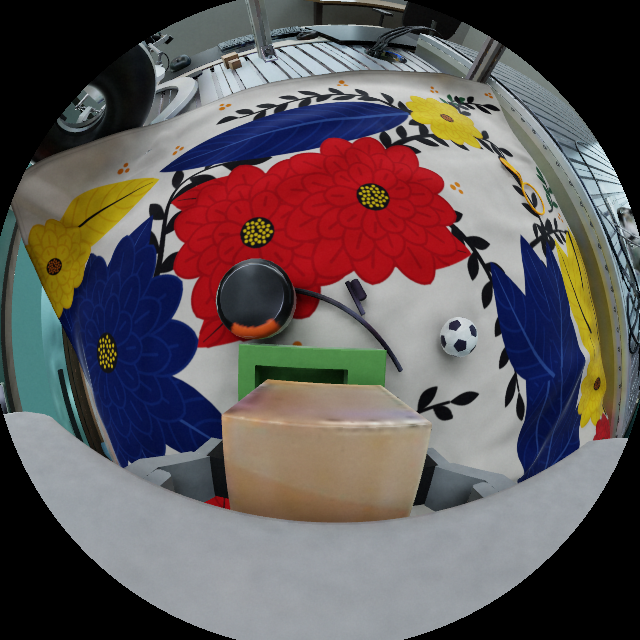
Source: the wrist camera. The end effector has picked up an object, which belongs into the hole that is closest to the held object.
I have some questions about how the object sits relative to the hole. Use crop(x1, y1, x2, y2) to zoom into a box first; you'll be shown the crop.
crop(190, 320, 440, 570)
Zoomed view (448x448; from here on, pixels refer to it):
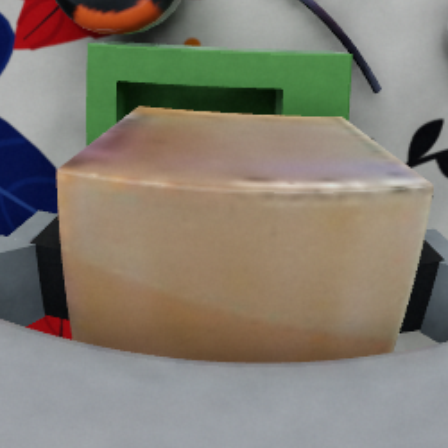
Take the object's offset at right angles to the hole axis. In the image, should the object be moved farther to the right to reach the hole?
No
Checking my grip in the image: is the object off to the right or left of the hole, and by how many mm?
Right, 14.1 mm
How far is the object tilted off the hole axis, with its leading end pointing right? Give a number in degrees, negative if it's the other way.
1
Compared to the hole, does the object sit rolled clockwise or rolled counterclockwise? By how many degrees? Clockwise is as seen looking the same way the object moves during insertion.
Clockwise, 1°
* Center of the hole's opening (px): (196, 166)
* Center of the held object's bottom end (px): (234, 208)
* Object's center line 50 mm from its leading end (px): (236, 313)
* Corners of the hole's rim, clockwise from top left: (116, 80), (283, 88), (273, 239), (118, 230)
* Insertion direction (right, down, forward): [-0.01, 0.08, 1.00]
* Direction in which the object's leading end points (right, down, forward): [0.00, 0.08, 1.00]
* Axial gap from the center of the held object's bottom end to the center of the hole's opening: 37.1 mm
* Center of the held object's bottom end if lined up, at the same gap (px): (187, 204)
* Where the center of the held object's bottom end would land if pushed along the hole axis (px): (233, 169)
